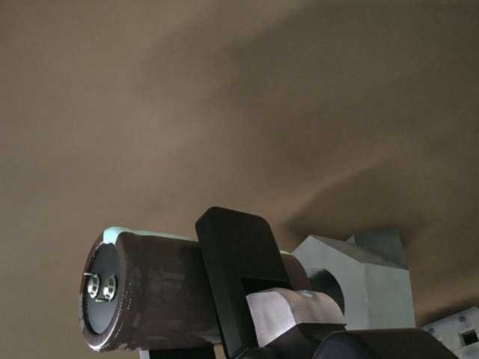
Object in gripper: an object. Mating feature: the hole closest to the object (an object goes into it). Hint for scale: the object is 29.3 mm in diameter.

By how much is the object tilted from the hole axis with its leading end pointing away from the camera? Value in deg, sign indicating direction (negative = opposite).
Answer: 0.8
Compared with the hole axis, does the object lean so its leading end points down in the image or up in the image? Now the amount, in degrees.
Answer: 1.0 degrees up
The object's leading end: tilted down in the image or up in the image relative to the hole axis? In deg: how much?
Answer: 1.0 degrees up
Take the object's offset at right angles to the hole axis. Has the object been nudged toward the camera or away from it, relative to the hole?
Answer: Toward it
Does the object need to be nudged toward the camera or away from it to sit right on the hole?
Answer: Away from it
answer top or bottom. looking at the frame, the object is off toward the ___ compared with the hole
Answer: top
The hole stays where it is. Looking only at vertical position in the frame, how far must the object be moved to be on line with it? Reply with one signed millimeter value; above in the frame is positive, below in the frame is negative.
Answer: -3 mm
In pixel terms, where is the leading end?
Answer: [278, 295]
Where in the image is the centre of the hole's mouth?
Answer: [312, 305]
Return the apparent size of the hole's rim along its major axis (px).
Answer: 81
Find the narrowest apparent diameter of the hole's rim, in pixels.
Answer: 59
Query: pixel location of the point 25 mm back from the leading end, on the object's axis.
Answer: [218, 292]
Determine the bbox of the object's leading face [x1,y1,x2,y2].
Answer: [249, 250, 312, 343]
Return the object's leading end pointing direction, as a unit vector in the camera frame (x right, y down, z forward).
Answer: [0.76, 0.21, 0.61]
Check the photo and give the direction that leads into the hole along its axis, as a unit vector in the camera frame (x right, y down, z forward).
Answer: [0.77, 0.22, 0.59]
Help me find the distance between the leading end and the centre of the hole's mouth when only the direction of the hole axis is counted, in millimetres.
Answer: 32
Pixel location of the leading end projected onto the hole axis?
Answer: [251, 301]
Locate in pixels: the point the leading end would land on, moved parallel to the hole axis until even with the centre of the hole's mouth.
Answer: [340, 300]
